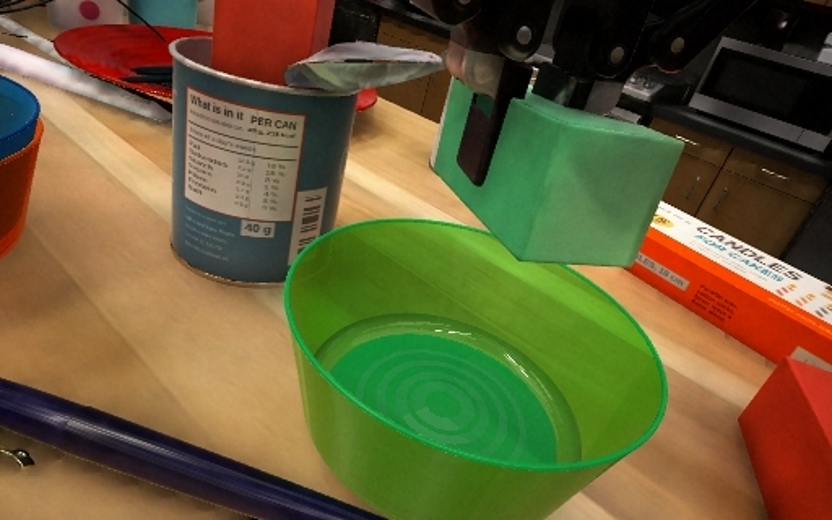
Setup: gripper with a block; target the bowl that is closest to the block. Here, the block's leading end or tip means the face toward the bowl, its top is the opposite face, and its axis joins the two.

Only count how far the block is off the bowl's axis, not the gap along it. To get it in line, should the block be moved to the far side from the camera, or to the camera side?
To the camera side, 25 mm.

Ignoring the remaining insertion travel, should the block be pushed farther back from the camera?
No.

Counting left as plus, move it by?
2 mm

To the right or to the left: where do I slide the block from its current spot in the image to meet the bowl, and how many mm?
To the left, 2 mm

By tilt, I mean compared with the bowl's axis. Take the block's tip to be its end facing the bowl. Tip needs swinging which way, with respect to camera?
Away from the camera.

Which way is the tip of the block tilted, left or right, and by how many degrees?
Right, 2.8 degrees
